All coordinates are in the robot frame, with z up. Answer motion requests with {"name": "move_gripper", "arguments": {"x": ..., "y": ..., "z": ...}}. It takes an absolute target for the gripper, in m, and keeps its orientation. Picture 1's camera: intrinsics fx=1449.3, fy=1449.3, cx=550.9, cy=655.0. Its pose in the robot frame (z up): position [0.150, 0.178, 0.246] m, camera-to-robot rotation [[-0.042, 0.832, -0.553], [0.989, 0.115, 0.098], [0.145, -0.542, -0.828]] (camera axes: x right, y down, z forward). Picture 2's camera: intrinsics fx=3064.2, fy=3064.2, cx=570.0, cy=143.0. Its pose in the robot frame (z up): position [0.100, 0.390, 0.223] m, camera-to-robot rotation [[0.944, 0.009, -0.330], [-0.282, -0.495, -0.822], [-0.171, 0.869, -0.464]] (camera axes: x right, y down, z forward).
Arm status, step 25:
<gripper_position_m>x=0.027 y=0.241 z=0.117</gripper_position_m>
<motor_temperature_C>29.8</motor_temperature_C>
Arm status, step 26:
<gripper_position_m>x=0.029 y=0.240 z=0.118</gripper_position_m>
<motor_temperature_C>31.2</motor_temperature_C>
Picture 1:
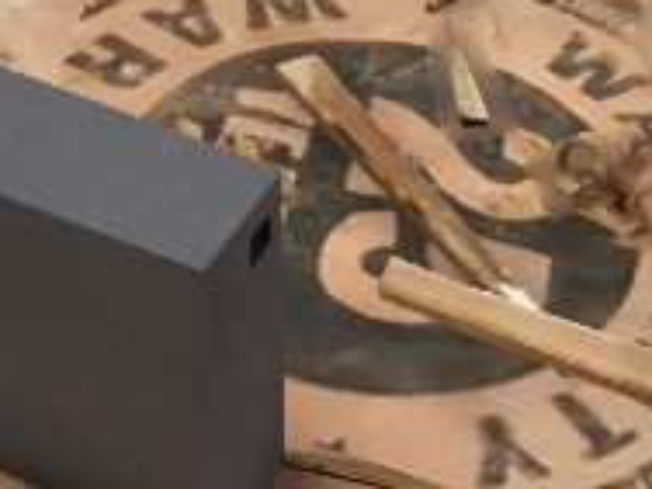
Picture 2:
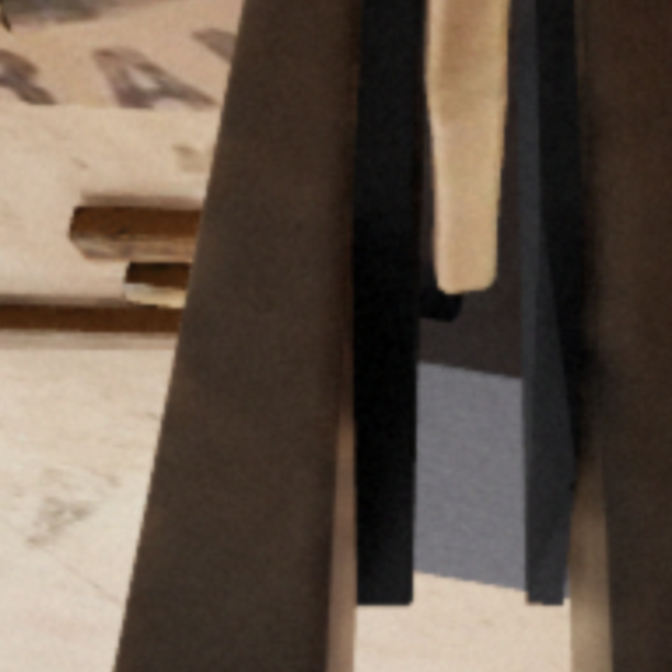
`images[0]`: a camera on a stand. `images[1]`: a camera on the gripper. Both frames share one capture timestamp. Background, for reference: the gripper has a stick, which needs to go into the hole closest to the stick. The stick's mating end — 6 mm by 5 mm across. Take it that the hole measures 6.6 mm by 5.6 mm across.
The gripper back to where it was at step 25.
{"name": "move_gripper", "arguments": {"x": 0.027, "y": 0.241, "z": 0.117}}
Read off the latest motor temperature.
31.2 C
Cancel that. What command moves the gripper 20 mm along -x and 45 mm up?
{"name": "move_gripper", "arguments": {"x": 0.009, "y": 0.240, "z": 0.163}}
